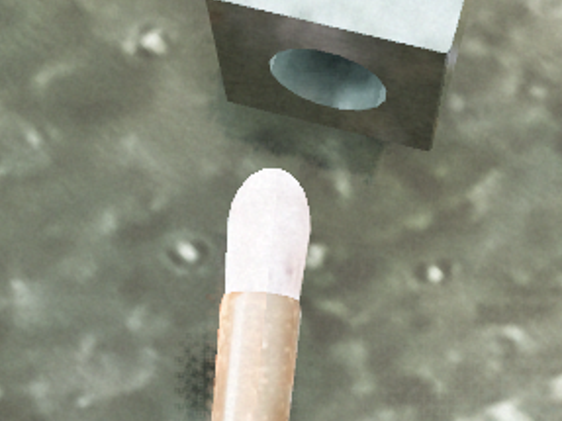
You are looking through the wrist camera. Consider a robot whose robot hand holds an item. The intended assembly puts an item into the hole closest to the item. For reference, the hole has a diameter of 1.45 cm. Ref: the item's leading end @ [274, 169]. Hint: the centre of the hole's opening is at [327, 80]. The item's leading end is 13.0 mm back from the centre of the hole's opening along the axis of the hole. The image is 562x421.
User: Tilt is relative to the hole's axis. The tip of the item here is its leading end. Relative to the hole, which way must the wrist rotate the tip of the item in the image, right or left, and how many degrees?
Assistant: Right, 12 degrees
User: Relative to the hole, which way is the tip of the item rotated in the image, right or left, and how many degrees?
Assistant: Left, 12 degrees
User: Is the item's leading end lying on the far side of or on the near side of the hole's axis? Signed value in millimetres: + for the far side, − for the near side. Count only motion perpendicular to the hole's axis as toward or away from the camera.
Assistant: -0.2
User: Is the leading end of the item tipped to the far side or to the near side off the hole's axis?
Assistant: near side
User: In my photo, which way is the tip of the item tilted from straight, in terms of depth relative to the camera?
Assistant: Toward the camera
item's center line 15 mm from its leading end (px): [262, 294]
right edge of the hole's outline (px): [385, 99]
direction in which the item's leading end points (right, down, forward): [0.09, -0.96, 0.26]
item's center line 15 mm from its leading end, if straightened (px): [236, 288]
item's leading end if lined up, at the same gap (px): [297, 177]
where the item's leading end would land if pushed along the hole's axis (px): [305, 72]
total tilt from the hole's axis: 12 deg
